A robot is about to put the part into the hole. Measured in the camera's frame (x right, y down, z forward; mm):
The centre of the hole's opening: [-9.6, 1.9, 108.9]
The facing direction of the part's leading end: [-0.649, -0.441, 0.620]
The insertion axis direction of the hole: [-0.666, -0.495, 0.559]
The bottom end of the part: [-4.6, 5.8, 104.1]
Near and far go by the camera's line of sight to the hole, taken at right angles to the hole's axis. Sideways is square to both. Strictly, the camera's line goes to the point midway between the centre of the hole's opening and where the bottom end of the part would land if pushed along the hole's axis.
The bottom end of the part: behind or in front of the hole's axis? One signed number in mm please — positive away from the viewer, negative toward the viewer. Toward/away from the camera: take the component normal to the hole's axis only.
-0.4

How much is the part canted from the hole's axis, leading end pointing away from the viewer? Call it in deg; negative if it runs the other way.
4.6

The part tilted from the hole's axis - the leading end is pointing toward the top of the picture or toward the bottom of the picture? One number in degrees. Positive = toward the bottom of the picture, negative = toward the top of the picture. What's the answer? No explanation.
1.5
